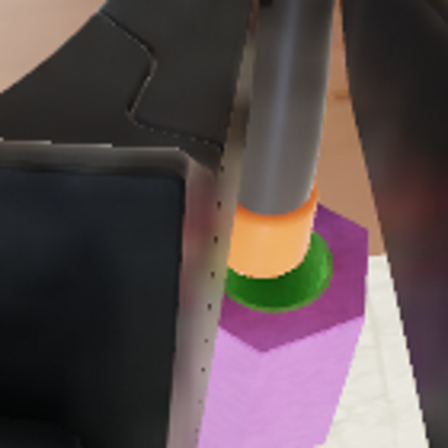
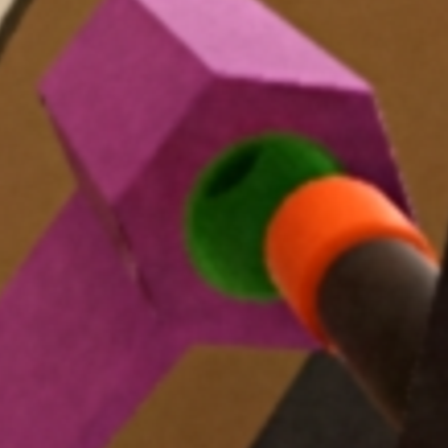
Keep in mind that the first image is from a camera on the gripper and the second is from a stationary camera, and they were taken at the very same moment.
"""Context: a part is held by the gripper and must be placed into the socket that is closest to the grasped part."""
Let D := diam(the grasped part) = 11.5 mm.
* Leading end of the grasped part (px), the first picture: (260, 246)
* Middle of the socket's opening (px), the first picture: (273, 263)
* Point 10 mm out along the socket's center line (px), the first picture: (280, 219)
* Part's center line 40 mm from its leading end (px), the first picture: (293, 10)
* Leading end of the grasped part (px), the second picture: (327, 237)
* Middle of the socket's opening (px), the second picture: (270, 218)
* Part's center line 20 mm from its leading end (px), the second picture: (407, 335)
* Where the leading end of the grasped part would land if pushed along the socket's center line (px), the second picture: (302, 211)
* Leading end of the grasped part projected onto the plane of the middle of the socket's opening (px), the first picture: (256, 275)
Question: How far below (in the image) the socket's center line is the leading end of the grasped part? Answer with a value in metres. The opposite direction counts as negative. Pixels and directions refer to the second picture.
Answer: -0.0004
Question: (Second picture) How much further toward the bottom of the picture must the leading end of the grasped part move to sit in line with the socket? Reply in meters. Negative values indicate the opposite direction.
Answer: 0.0004
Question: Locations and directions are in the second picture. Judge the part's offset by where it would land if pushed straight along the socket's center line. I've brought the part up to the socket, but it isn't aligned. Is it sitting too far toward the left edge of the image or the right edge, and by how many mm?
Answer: The right edge, 2.9 mm
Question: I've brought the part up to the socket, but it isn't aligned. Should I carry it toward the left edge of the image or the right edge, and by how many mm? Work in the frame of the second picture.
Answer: The left edge, 2.9 mm
